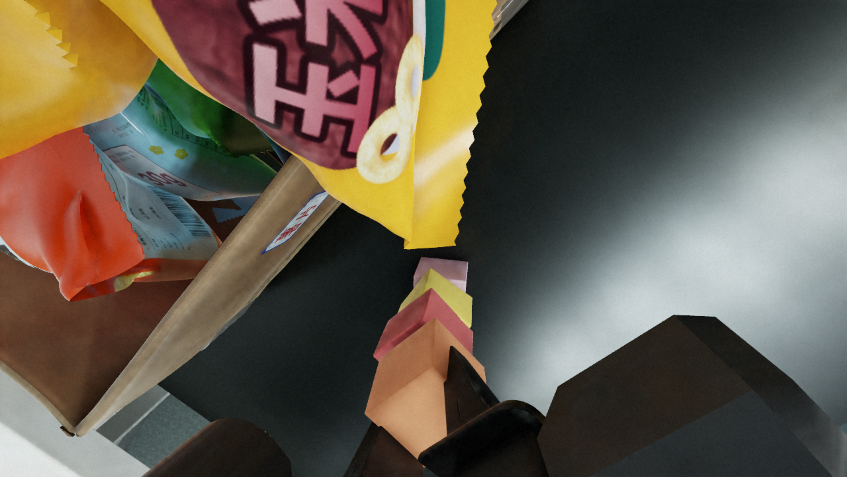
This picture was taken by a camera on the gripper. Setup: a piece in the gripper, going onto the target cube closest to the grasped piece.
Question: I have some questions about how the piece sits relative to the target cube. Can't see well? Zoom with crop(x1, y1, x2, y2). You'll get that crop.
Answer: crop(310, 190, 540, 420)
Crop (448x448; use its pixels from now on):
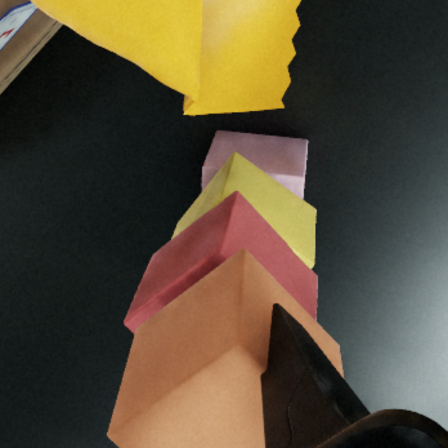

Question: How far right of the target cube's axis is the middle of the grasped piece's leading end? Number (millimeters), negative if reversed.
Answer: 4.8

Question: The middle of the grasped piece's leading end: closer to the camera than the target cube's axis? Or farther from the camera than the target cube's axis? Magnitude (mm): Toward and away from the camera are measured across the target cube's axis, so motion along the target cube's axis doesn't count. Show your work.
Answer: Leading end at (237, 336), target cube at (217, 337)
Gap along the axis ≈ 9.0 mm
Pushed straight on, it lands at (241, 313)
Its miss has a component of 28.6 px closer to the camera
Scale that way ≈ 3.31 px/mm
Offset = 28.6 / 3.31 = 8.6 mm
Final answer: Closer, 8.6 mm

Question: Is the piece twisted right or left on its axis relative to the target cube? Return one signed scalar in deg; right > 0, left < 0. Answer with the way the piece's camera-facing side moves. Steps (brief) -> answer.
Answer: Across its leading end, its midline runs from (183, 374) to (293, 295)
Matched to the target cube, that would run from (184, 375) to (292, 295)
So it's rolled about 1° right
Final answer: 1

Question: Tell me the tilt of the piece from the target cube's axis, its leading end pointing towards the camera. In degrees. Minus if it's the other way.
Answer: -1

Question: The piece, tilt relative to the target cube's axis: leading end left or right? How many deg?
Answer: Left, 4°

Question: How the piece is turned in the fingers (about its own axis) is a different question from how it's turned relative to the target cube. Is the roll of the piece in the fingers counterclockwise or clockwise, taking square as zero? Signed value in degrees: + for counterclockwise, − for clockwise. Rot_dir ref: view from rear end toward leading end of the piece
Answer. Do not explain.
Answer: 0

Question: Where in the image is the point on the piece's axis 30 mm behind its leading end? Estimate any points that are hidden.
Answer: (231, 429)

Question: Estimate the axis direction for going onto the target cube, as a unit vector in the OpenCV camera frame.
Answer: [0.14, -0.32, 0.94]

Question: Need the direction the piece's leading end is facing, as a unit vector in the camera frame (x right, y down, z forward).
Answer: [0.06, -0.32, 0.95]

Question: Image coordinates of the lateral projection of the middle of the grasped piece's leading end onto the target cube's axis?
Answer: (211, 360)
